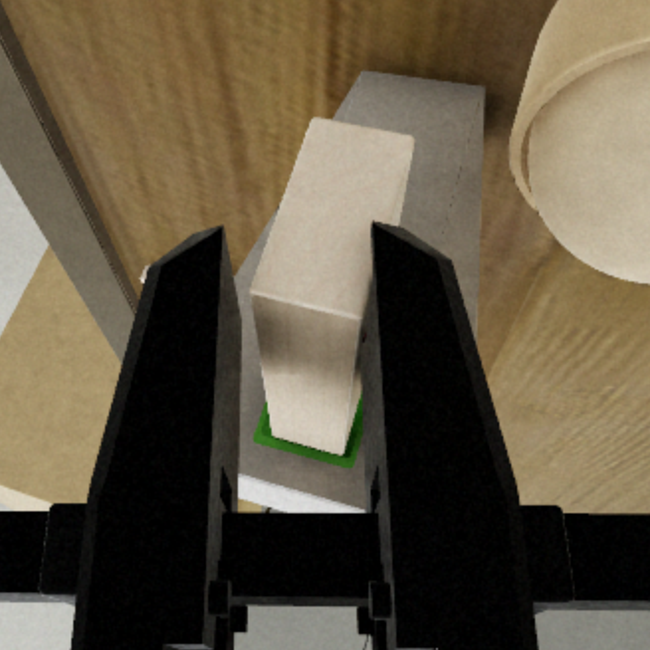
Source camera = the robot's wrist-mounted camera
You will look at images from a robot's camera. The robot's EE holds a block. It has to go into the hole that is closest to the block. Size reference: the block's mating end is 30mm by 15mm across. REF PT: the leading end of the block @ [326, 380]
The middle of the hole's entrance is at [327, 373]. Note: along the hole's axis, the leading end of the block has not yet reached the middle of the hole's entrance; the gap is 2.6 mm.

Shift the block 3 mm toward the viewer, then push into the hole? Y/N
No. That move goes the wrong way. Swing the block's back end 3° to the left and 2° away from the viewer, pivoting on its leading end. Shift the block 3 mm away from the viewer. Then slide it straight in.
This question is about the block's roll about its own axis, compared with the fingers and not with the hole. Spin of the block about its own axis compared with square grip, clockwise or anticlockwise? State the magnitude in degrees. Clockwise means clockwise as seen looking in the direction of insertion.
17° clockwise
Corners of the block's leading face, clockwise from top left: [312, 310], [379, 327], [342, 456], [271, 436]
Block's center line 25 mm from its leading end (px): [329, 327]
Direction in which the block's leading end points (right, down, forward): [0.08, 0.38, 0.92]
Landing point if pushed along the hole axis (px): [327, 385]
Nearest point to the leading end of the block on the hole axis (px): [326, 368]
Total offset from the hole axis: 3 mm
